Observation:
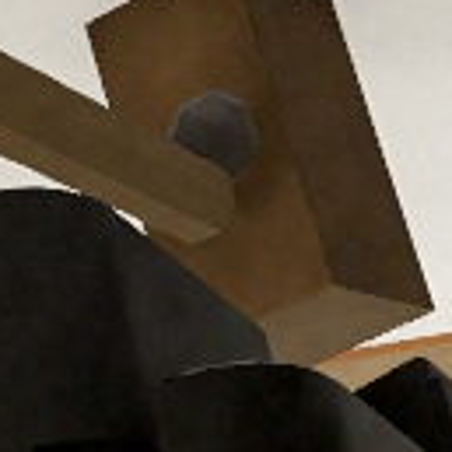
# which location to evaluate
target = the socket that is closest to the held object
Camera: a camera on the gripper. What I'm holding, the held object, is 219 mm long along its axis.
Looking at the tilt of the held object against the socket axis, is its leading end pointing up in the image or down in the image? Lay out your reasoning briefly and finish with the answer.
Leading end at (196,202)
30 mm back along its center line: (50,129)
If it were straight, that would be at (33,156)
The difference has a component of 31.6 px up in the image
At about 10.62 px/mm, that's 31.6 / 10.62 = 3.0 mm
Its back end leans asin(3.0 / 30) = 6° that way, so its leading end points down in the image
So: down
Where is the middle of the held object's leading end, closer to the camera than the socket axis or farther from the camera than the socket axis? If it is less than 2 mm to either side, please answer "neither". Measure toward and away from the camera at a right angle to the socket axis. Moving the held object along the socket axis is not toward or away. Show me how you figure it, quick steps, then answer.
Leading end at (196,202), socket at (211,142)
Gap along the axis ≈ 6.2 mm
Pushed straight in, it lands at (226,210)
Its miss has a component of 34.3 px closer to the camera
Scale that way ≈ 7.88 px/mm
Offset = 34.3 / 7.88 = 4.4 mm
So: closer
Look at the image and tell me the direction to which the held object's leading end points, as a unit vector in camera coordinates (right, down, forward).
[0.42, 0.30, 0.86]
